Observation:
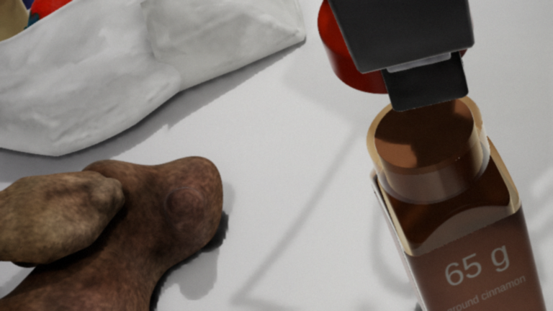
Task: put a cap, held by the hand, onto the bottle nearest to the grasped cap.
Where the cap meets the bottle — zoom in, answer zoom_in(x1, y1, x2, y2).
zoom_in(283, 0, 553, 270)
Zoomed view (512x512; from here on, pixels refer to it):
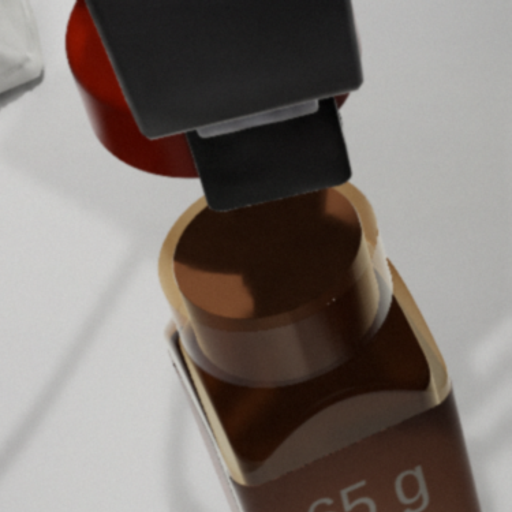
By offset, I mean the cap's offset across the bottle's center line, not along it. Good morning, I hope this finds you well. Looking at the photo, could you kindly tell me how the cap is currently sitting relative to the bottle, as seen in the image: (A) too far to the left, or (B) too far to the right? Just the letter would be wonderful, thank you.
B
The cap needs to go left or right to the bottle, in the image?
Left
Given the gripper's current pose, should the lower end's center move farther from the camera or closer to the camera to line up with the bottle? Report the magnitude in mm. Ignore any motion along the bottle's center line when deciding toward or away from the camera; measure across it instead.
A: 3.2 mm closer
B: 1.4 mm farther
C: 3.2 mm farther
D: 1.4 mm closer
A
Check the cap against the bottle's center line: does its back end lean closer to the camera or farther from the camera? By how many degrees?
Closer, 5 degrees
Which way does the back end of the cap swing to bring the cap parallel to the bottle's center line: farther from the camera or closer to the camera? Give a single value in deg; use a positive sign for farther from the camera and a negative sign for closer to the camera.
+5
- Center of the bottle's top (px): (265, 245)
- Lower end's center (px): (221, 74)
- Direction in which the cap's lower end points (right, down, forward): [0.31, 0.61, 0.73]
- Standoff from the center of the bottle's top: 35.9 mm
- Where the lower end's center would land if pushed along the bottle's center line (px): (270, 230)
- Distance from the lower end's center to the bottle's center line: 3.6 mm
